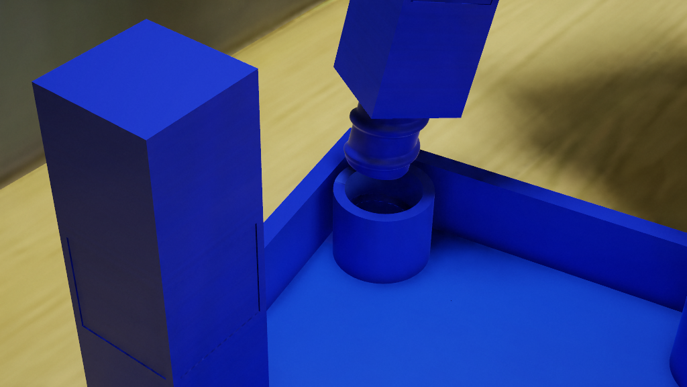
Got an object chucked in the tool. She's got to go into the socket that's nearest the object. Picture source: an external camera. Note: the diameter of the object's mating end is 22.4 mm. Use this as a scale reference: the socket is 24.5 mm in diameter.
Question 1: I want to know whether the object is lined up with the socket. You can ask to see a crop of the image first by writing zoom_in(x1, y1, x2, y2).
zoom_in(160, 0, 470, 310)
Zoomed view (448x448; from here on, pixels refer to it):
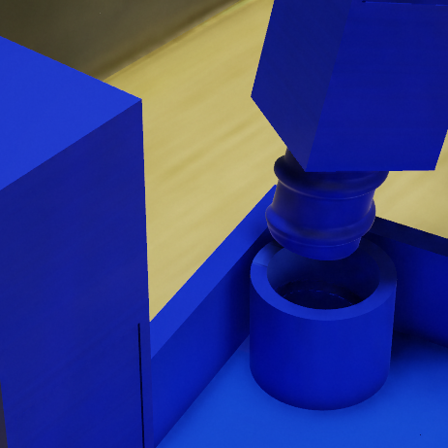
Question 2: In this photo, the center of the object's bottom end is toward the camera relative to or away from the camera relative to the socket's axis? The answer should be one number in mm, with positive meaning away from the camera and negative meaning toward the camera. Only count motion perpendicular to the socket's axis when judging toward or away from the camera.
2.6
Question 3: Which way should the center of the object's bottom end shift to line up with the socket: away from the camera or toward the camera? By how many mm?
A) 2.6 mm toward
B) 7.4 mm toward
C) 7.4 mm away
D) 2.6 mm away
A
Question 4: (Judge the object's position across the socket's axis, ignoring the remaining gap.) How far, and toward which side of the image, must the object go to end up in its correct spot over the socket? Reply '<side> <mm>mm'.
right 2.9mm
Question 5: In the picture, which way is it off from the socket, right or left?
left
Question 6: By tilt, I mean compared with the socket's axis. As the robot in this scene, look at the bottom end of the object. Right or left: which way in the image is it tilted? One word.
left
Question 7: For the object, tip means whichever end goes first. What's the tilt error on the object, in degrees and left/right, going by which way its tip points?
11.7° left
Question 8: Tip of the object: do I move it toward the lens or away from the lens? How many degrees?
Away from the lens, 5.8°
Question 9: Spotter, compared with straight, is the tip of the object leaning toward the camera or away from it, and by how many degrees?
Toward the camera, 5.8°
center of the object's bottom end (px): (311, 234)
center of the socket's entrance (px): (323, 273)
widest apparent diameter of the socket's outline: 114 px
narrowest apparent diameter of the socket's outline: 70 px
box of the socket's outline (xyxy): [266, 239, 380, 309]
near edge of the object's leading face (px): (311, 260)
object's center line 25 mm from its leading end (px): (340, 132)
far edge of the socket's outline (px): (324, 238)
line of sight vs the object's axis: 59.7 degrees
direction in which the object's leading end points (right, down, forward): [-0.22, 0.82, 0.53]
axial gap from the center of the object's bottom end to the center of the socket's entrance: 8.3 mm
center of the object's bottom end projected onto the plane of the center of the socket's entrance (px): (310, 265)
